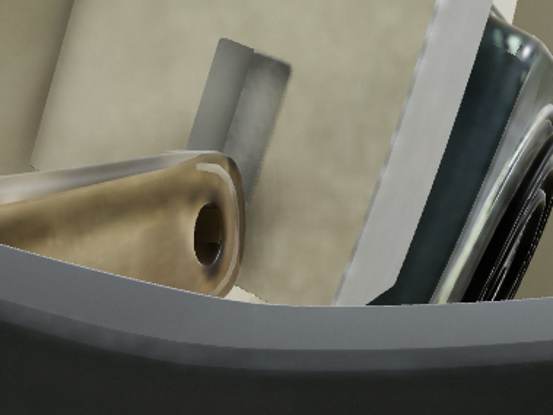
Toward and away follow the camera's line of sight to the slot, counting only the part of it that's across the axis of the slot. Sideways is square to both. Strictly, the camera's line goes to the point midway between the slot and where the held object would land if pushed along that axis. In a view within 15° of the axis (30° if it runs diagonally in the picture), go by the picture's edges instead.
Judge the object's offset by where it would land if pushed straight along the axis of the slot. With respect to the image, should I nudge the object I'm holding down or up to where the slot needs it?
up
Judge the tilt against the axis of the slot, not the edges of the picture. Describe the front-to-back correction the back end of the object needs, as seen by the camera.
Leaning away from the camera
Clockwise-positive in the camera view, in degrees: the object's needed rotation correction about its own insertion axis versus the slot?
21°
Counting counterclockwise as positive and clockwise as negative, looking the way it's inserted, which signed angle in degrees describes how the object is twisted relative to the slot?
21°
